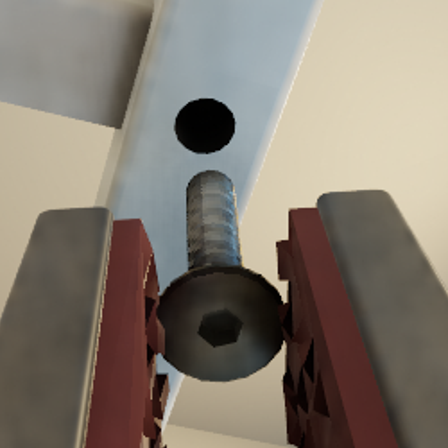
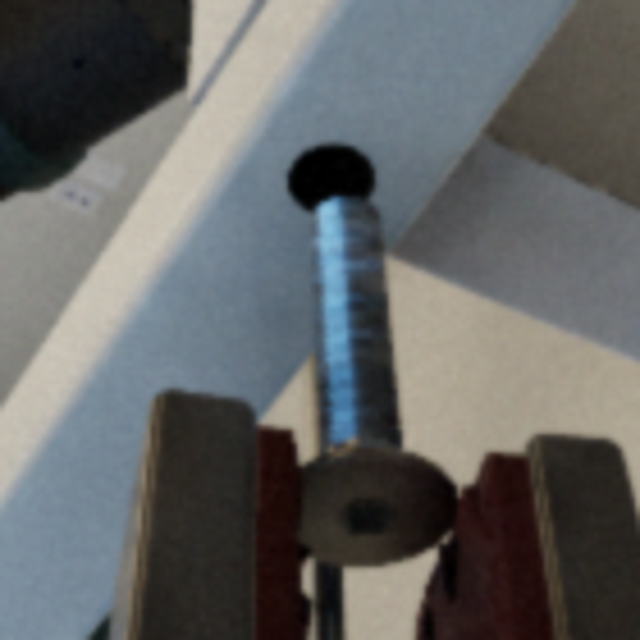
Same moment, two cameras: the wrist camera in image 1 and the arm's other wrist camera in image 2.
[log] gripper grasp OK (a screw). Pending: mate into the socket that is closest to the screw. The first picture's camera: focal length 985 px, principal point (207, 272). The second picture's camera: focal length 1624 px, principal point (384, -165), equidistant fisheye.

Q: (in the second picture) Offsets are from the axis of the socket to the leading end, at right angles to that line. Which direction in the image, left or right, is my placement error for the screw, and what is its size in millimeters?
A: Right, 0.7 mm
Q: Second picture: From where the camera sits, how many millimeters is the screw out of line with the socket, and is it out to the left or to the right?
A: 0.7 mm, to the right
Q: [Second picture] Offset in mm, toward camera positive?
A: 2.6 mm
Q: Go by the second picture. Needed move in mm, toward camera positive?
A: -2.6 mm
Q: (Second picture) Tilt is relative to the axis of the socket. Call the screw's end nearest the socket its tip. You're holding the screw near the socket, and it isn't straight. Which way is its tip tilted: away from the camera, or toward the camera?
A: toward
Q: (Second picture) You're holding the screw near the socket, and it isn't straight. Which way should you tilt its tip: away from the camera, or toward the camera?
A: away
